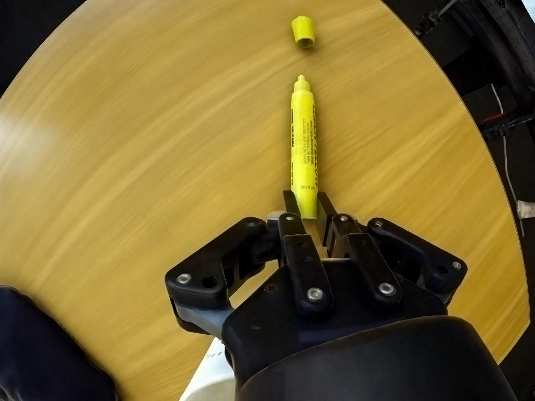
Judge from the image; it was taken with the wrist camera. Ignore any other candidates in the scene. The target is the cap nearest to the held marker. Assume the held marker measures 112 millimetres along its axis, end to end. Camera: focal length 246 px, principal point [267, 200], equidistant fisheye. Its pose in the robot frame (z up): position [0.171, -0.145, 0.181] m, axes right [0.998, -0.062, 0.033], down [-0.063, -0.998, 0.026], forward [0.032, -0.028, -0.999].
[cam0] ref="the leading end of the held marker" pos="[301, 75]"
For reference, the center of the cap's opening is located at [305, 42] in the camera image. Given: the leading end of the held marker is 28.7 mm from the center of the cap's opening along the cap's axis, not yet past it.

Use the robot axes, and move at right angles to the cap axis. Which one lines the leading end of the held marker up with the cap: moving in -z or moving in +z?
+z

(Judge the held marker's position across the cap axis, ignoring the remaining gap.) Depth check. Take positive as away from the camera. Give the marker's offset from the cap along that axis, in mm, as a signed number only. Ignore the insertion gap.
+3.7

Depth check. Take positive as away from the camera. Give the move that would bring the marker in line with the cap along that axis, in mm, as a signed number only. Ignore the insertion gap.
-3.7

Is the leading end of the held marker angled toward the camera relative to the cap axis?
no

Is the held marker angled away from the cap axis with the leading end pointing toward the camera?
no

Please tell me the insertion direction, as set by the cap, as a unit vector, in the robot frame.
[0.00, 1.00, 0.00]

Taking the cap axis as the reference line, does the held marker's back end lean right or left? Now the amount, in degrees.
3° left

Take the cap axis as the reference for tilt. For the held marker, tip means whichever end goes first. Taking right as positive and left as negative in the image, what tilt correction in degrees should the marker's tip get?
-3°

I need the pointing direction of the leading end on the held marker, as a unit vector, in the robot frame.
[0.08, 0.99, -0.12]

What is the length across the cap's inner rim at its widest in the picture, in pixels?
16

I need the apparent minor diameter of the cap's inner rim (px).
8

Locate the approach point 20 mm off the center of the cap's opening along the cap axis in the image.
[308, 62]

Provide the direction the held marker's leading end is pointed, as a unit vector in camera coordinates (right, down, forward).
[0.02, -1.00, 0.10]

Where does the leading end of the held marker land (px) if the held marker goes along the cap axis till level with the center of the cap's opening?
[297, 46]
